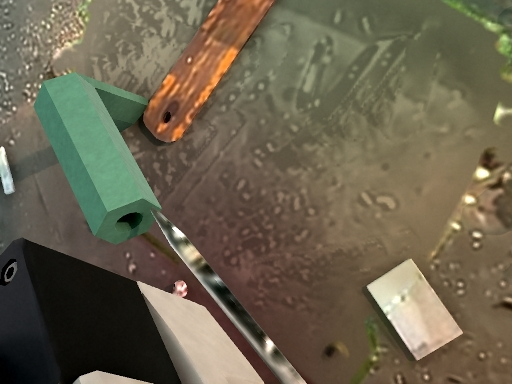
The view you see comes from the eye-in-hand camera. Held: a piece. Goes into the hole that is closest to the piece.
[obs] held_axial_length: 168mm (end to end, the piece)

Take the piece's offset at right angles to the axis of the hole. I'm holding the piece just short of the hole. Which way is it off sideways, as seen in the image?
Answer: Right.

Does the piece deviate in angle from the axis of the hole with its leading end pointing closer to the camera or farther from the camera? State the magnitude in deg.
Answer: 5° closer

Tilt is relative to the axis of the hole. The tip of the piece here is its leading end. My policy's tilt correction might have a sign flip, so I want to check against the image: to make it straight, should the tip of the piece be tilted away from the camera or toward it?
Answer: The tip should be tilted away from the camera.

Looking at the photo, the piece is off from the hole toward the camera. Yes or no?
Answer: Yes

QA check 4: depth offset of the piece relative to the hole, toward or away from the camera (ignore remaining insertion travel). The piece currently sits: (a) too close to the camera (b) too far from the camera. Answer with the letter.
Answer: a

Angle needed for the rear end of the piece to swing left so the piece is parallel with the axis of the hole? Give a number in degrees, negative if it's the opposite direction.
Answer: 9

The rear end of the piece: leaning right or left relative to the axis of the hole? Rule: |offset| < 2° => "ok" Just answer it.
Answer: Right

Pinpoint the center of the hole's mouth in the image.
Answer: [128, 222]

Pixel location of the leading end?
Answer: [152, 208]

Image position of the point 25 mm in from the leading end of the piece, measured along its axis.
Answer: [199, 267]

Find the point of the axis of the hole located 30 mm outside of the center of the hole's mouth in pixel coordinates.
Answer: [168, 298]

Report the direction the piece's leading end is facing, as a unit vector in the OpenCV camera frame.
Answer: [-0.63, -0.69, 0.36]

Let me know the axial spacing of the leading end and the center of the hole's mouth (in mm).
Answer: 2.8

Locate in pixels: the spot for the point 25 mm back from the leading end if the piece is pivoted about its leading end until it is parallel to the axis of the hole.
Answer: [186, 272]

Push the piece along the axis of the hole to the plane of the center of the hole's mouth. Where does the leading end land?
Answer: [148, 202]

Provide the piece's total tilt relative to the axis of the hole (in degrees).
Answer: 11
